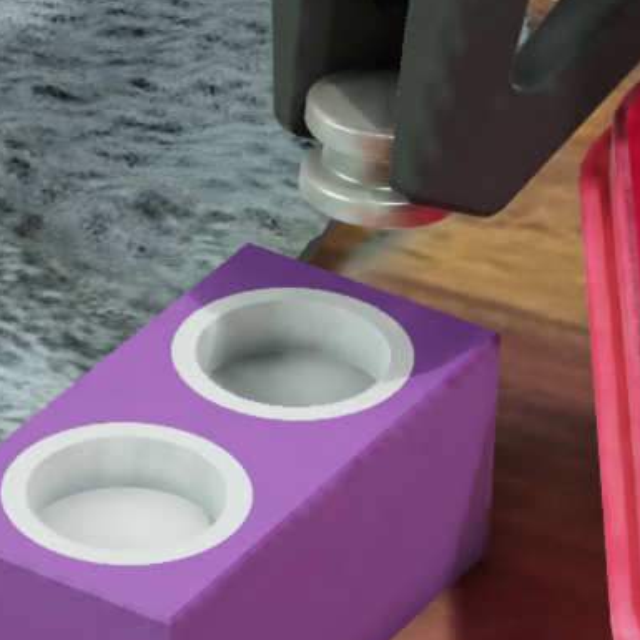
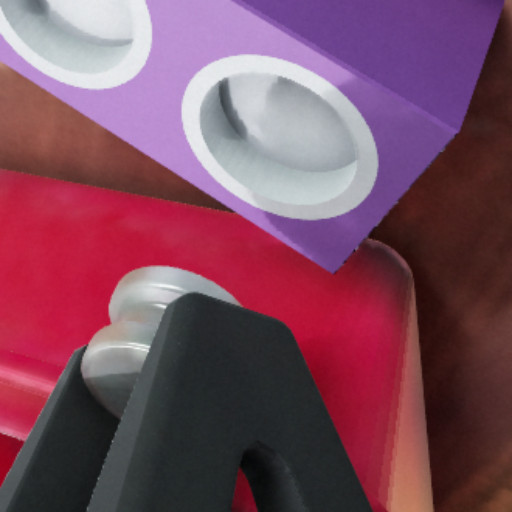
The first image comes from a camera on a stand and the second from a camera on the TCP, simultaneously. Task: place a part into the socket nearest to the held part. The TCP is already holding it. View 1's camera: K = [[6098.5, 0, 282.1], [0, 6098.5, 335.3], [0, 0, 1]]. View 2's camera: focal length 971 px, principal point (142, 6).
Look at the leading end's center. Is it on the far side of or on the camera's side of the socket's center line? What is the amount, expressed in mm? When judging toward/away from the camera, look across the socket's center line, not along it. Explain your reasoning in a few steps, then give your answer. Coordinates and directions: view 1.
View 1: leading end at (379, 194), socket at (292, 352)
View 2: leading end at (185, 315), socket at (275, 140)
Let g be the gap along the axis, d the offset away from view 1's camera, and s the offset to the right in view 1
s ≈ 8.5 mm
In view 1 it looks 16.8 mm out along the axis: 0.84 g + 0.54 d = 16.8
In view 2 it looks 0.8 mm across the axis (right is positive): 0.89 d + 0.47 s = 0.8
Solving: g = 22.3 mm, d = -3.6 mm
Final answer: 3.6 mm to the camera's side

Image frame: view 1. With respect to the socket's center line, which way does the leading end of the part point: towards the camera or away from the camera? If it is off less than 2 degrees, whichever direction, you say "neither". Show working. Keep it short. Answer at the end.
Leading end at (379, 194)
10 mm back along its center line: (388, 107)
If it were straight, that would be at (383, 111)
The difference has a component of 4.8 px away from the camera
At about 4.97 px/mm, that's 4.8 / 4.97 = 1.0 mm
Its tail end leans asin(1.0 / 10) = 6° that way, so its leading end points towards the camera
Final answer: Towards

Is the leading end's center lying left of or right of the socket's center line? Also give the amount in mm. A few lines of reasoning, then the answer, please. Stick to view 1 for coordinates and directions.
Leading end at (379, 194), socket at (292, 352)
Gap along the axis ≈ 22.3 mm
Pushed straight in, it lands at (371, 374)
Its miss has a component of 79.8 px right
Scale that way ≈ 9.44 px/mm
Offset = 79.8 / 9.44 = 8.5 mm
Final answer: 8.5 mm right

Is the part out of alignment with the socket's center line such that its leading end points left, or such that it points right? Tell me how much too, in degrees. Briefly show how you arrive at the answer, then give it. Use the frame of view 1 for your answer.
Leading end at (379, 194)
10 mm back along its center line: (388, 107)
If it were straight, that would be at (383, 111)
The difference has a component of 4.4 px right
At about 9.72 px/mm, that's 4.4 / 9.72 = 0.5 mm
Its tail end leans asin(0.5 / 10) = 3° that way, so its leading end points left
Final answer: 3 degrees left
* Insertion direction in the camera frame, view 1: [-0.03, 0.84, 0.54]
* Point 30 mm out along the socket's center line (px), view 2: (172, 323)
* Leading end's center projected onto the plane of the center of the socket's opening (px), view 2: (256, 186)
